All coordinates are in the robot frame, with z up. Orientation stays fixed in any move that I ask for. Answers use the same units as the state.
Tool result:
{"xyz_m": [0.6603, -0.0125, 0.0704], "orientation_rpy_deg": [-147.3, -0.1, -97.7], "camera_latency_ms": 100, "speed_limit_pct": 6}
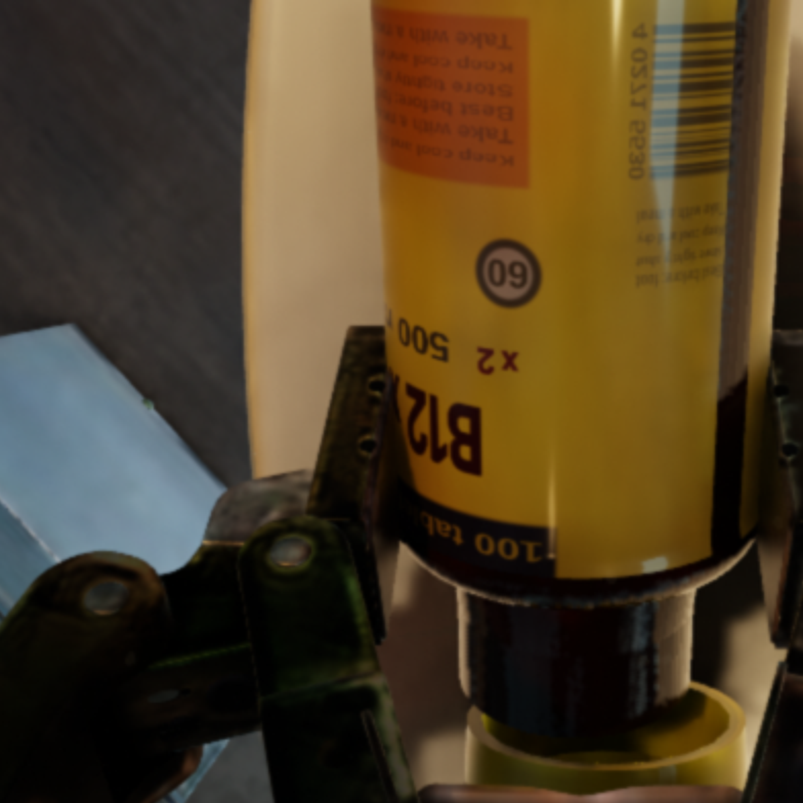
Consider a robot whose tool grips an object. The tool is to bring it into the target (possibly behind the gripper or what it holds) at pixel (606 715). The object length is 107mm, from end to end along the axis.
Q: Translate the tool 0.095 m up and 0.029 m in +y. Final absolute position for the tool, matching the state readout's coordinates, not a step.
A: [0.6603, 0.0165, 0.1654]
